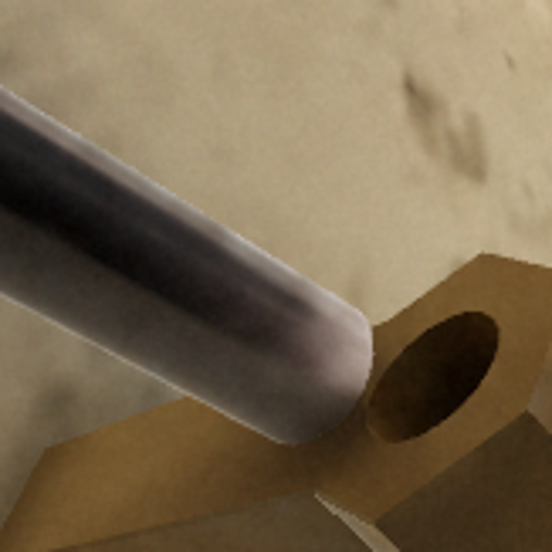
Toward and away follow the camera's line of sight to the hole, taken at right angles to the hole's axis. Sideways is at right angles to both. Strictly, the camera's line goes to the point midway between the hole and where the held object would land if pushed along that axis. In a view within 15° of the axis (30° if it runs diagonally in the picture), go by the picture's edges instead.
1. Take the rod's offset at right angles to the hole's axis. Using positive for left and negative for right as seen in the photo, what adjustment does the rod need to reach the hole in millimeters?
-6.4 mm

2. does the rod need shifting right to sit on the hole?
yes

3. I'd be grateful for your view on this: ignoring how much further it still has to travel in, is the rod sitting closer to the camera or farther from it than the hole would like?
farther

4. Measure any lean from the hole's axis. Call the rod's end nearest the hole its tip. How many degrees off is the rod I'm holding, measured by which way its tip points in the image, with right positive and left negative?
11.5°

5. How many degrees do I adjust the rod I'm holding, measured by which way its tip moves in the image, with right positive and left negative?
-11.5°

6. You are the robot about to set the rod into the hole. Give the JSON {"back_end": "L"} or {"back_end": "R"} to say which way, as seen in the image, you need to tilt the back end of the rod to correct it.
{"back_end": "R"}

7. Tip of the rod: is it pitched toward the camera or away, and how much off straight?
Away, 12.3°

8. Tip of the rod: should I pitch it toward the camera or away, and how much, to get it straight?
Toward, 12.3°

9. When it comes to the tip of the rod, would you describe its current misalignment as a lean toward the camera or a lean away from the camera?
Away
